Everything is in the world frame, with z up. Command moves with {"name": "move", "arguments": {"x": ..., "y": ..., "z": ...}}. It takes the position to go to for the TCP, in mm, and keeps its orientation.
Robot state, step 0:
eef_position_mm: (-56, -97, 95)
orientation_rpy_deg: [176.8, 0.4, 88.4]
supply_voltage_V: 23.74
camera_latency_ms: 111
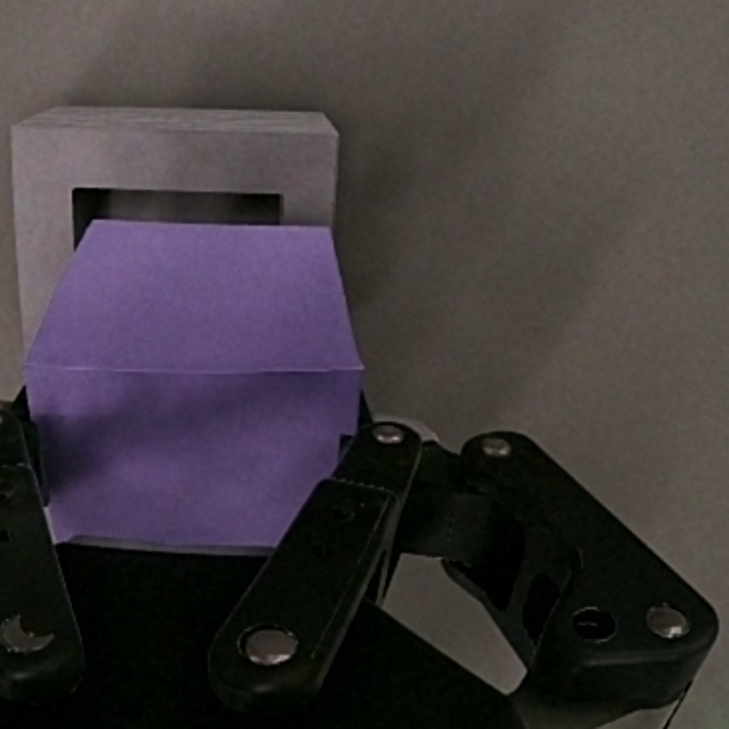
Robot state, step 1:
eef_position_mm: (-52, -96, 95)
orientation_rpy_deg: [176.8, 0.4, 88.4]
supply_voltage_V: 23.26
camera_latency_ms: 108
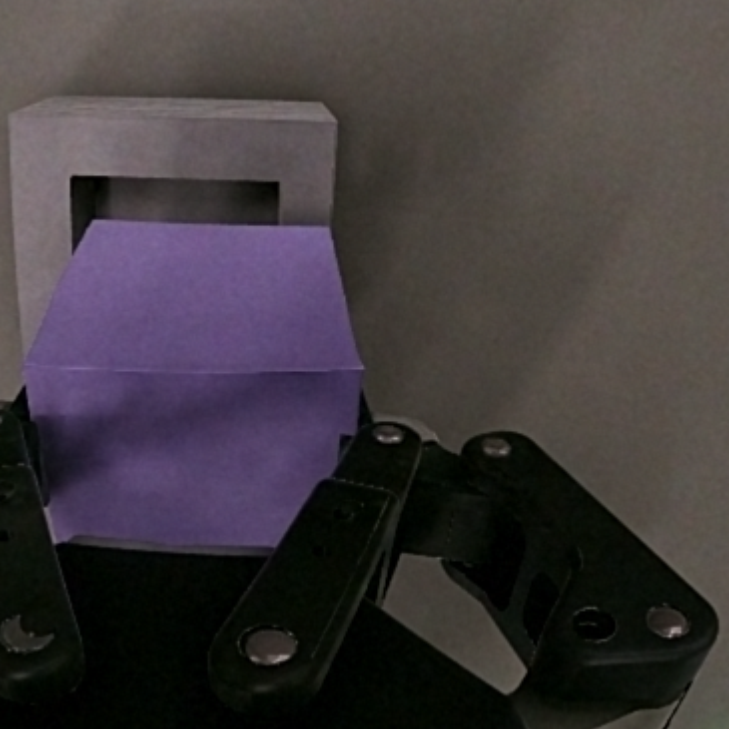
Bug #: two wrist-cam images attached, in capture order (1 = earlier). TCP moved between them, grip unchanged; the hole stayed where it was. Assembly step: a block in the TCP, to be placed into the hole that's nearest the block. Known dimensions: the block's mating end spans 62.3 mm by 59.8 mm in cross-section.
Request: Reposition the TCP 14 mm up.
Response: {"name": "move", "arguments": {"x": -52, "y": -96, "z": 109}}
